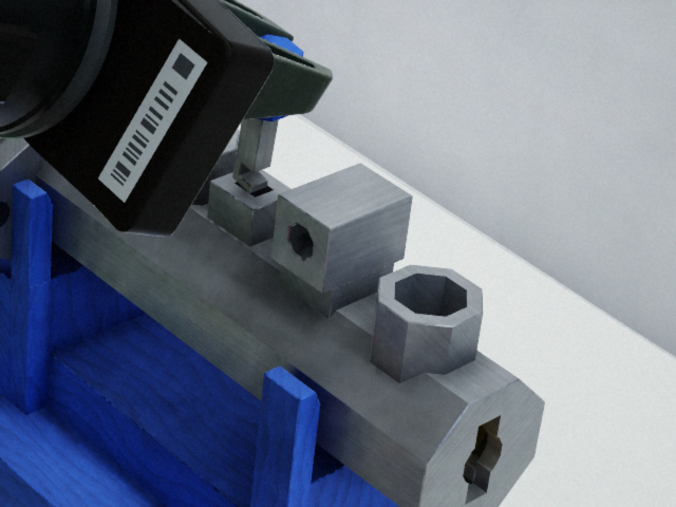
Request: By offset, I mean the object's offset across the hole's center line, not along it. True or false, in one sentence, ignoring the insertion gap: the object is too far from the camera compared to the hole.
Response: False, it is not too far from the camera.
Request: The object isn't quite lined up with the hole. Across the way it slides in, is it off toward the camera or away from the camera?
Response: toward
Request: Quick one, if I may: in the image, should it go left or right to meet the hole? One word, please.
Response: right
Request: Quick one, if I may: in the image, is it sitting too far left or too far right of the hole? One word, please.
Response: left
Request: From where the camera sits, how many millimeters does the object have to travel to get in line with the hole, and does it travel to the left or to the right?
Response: 1 mm, to the right
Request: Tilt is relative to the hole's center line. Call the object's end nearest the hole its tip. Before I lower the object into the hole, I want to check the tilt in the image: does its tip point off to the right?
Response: No
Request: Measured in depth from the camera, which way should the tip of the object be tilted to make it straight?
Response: Toward the camera
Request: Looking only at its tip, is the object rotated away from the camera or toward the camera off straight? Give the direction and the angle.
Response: Away from the camera, 7°
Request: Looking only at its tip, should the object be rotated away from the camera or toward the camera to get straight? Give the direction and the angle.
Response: Toward the camera, 7°
